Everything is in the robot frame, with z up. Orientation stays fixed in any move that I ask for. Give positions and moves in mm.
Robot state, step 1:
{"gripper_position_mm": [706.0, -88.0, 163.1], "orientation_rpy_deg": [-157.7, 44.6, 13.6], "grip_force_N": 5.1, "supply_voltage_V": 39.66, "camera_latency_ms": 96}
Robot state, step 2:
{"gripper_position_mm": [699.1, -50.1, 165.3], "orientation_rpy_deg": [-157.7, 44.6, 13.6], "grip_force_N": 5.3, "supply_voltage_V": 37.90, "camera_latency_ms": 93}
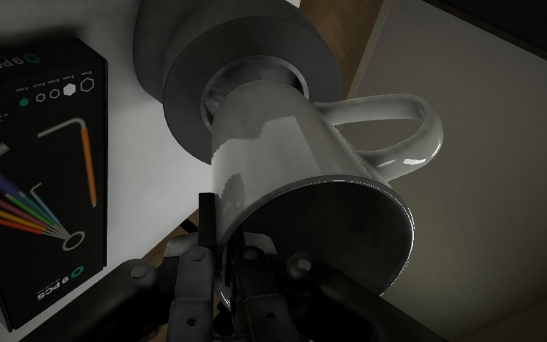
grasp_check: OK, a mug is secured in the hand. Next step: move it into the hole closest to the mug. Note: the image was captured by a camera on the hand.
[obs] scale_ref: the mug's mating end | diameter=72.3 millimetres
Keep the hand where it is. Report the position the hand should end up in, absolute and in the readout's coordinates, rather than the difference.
[699.1, -50.1, 165.3]
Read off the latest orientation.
[-157.7, 44.6, 13.6]
